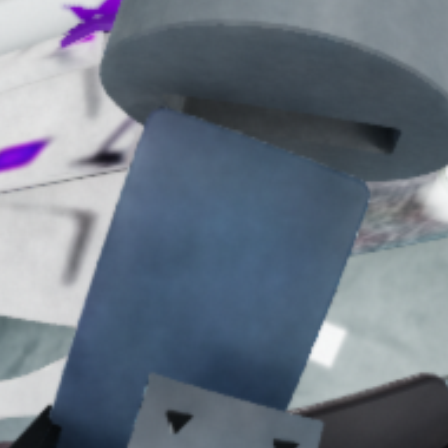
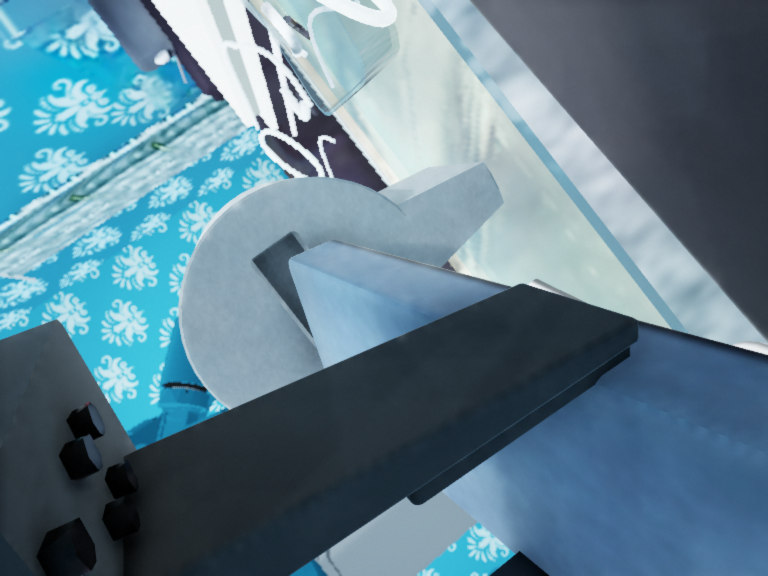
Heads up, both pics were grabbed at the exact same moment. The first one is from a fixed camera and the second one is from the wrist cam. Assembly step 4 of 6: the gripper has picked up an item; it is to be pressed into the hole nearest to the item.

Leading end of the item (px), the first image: (263, 144)
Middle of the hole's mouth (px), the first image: (281, 124)
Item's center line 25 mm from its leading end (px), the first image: (232, 228)
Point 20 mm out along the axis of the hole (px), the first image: (267, 192)
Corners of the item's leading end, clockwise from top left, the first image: (158, 102), (372, 182), (351, 181), (161, 111)
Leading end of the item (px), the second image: (332, 322)
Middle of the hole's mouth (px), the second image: (321, 311)
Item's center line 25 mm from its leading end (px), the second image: (366, 342)
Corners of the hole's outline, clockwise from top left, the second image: (247, 261), (294, 228), (385, 354), (345, 386)
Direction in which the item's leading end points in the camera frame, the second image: [-0.56, -0.21, 0.80]
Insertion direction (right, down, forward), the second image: [-0.32, -0.21, 0.92]
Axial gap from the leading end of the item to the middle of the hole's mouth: 6.5 mm
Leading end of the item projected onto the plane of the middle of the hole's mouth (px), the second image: (328, 318)
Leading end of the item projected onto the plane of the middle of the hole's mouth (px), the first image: (267, 122)
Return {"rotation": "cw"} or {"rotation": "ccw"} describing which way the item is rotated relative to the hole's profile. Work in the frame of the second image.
{"rotation": "cw"}
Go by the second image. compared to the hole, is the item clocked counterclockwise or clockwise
clockwise
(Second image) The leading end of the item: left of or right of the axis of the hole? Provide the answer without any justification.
Right
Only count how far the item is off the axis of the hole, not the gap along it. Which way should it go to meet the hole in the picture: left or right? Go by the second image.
Left
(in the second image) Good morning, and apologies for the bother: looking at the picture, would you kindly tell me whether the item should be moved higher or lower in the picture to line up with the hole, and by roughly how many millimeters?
Higher, by 2.9 mm
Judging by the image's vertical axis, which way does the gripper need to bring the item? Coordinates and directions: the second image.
Up
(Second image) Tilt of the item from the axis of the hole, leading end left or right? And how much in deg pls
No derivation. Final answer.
Left, 15°
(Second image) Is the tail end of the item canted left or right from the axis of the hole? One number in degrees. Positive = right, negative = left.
15
